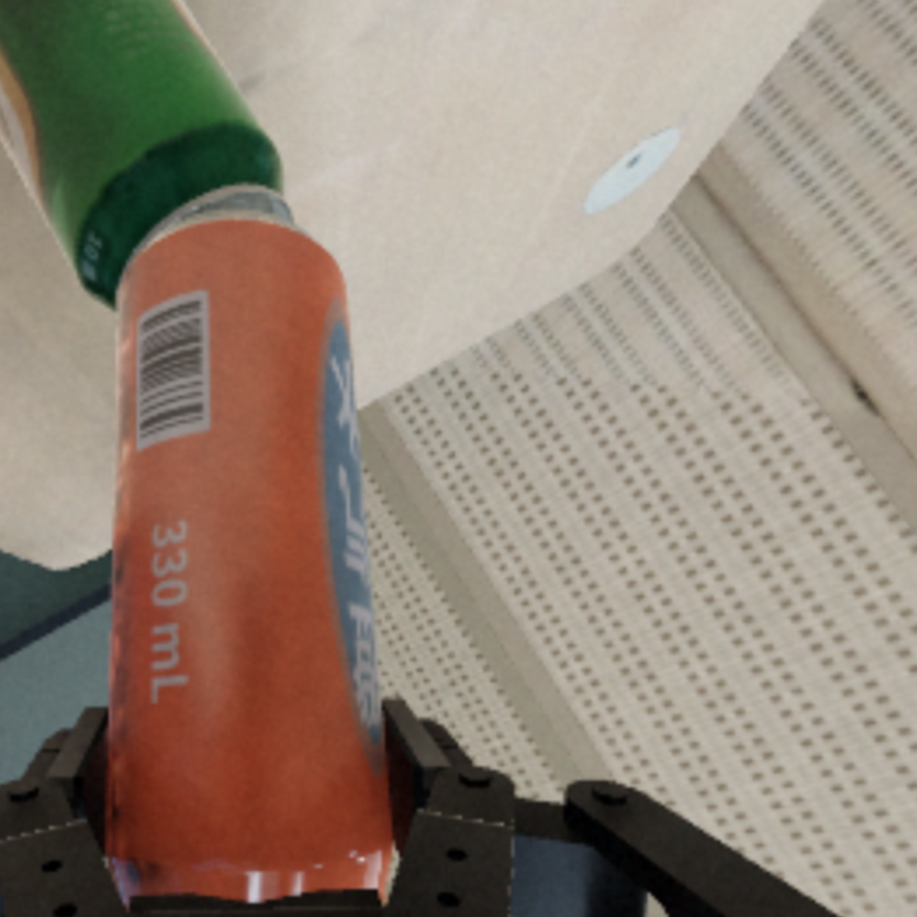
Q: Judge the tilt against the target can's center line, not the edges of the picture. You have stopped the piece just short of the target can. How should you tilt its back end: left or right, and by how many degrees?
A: Right, 24°

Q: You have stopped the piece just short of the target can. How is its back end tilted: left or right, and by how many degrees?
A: Left, 24°

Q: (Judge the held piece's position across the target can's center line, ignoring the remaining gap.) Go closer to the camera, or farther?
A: Farther.

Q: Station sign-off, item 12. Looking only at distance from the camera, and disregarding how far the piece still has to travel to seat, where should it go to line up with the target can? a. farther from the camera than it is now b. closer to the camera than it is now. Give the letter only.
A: a

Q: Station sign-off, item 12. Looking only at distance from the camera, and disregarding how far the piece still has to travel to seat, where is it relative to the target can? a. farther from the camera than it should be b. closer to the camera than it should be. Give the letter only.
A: b

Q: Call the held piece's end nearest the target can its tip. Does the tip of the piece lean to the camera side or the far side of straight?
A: It leans to the far side, by 13°.

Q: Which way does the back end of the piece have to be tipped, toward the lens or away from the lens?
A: Away from the lens

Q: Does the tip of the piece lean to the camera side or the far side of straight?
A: It leans to the far side, by 13°.
